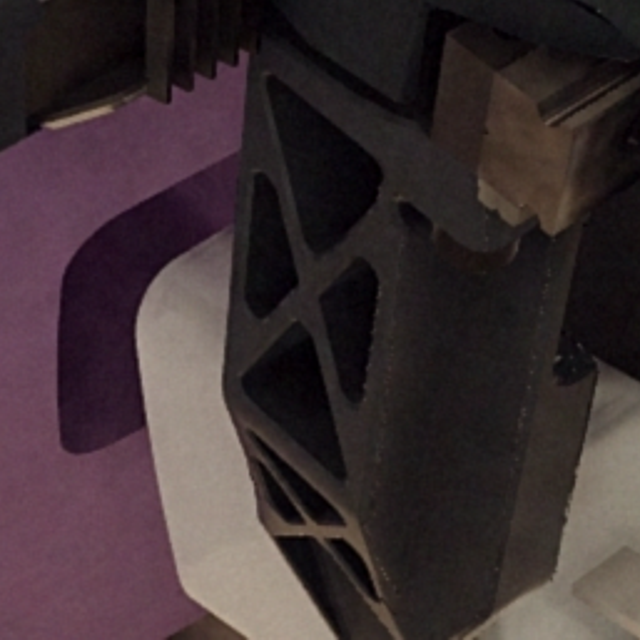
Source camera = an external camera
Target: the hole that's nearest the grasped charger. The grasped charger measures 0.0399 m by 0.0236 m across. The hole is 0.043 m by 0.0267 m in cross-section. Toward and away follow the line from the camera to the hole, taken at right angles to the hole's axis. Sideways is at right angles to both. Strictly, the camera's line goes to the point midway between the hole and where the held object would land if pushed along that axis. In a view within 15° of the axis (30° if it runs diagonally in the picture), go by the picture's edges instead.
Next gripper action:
Swing the grasped charger's tail end 16.1 deg left and 19.8 deg farther from the camera, pivoting on its leading end. Roll it 5.8 deg counterclockwise, as seen from its tail end. Move the grasped charger 4.1 mm closer to the camera. Then guide it straight in.

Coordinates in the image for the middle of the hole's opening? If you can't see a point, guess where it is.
(178, 302)

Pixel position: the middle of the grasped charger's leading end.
(248, 400)

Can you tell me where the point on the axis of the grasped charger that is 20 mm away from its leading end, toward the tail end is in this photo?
(396, 494)

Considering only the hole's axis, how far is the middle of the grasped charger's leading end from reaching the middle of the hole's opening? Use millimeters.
10.4 mm

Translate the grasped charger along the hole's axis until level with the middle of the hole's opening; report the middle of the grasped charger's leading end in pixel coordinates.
(186, 317)

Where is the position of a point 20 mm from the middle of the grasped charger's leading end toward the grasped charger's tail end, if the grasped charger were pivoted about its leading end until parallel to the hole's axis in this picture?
(372, 567)
